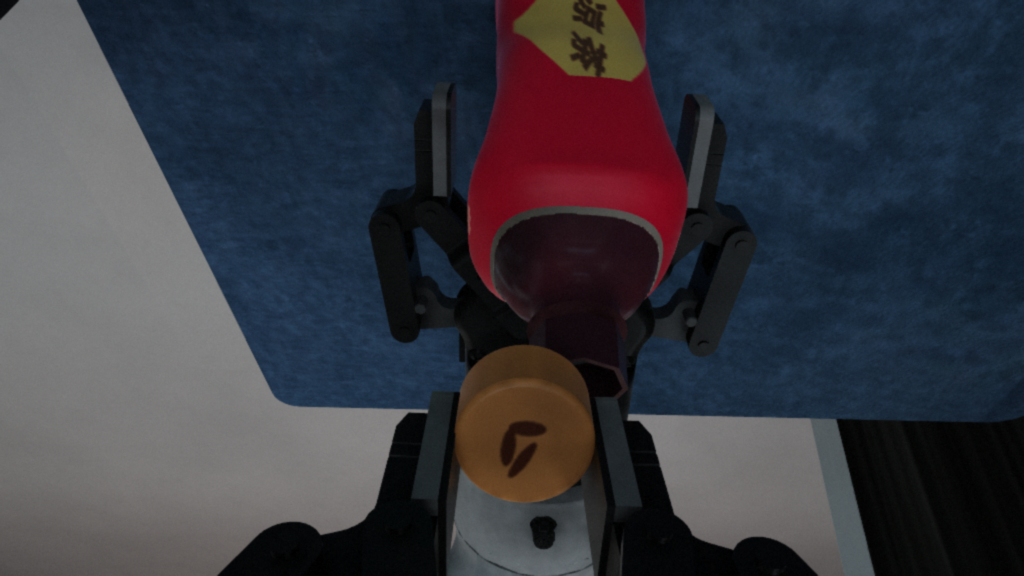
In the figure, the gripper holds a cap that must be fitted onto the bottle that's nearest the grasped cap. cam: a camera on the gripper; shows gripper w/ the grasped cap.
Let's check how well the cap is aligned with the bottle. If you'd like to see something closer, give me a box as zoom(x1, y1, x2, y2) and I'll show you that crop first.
zoom(380, 190, 700, 510)
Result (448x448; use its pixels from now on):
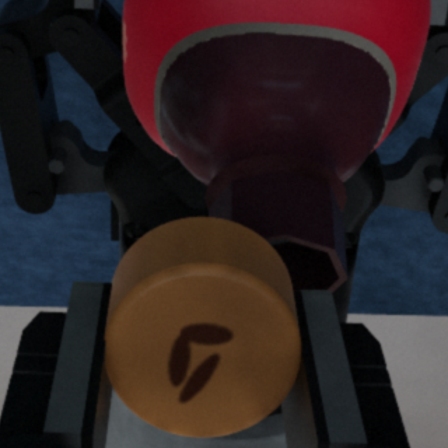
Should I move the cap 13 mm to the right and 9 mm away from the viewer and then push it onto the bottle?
Not yet. Swing the cap's rear end 2.5° to the left and 30.4° away from the viewer, pivoting on its leading end. Then make that move, and push it straight on.
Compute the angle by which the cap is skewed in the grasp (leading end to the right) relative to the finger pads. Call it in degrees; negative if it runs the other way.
+0.7
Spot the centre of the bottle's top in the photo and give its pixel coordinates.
(277, 275)
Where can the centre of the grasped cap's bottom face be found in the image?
(201, 299)
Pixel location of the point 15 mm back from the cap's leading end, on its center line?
(202, 346)
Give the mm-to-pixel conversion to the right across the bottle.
5.6
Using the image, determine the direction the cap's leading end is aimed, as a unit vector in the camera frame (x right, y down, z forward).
[0.01, -0.32, 0.95]
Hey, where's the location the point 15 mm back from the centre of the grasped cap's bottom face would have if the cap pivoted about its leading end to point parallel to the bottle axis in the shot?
(199, 382)
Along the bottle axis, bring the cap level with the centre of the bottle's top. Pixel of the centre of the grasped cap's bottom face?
(203, 246)
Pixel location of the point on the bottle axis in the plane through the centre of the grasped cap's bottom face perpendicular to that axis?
(279, 327)
